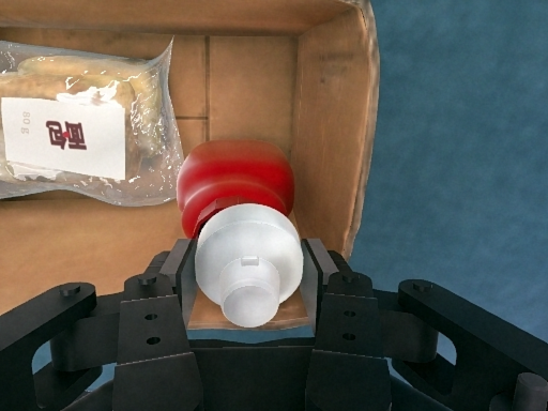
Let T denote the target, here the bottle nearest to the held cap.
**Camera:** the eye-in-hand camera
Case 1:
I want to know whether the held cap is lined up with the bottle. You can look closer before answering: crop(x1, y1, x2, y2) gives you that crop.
crop(160, 120, 360, 320)
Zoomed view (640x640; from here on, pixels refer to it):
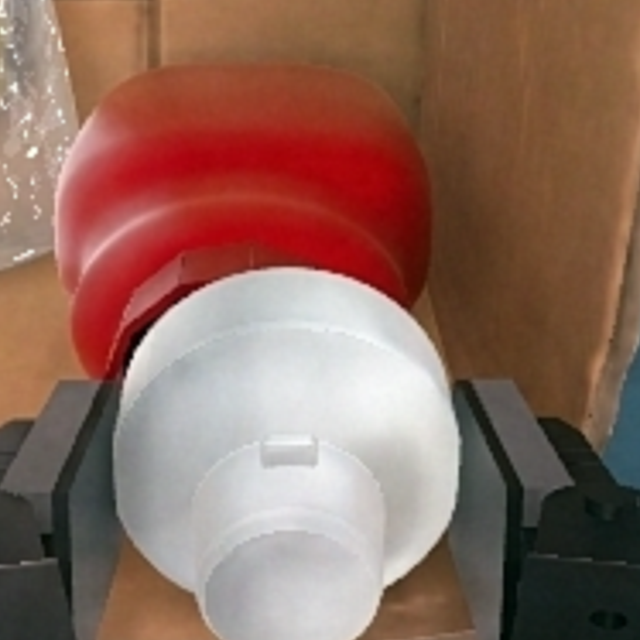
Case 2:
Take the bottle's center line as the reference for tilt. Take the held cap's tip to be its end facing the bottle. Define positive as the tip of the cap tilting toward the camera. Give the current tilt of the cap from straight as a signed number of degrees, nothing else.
7
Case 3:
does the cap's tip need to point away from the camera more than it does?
yes
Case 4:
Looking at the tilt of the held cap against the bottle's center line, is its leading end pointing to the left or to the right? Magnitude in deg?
0°
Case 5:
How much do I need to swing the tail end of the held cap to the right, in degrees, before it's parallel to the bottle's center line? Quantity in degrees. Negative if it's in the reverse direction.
0
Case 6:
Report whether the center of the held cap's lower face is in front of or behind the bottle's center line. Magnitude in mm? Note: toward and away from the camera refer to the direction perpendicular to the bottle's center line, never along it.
0.6 mm in front
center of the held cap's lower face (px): (286,411)
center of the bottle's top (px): (238,402)
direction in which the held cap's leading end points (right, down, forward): [-0.06, -0.45, 0.89]
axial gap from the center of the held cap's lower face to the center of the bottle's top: 4.1 mm
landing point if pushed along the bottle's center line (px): (286,397)
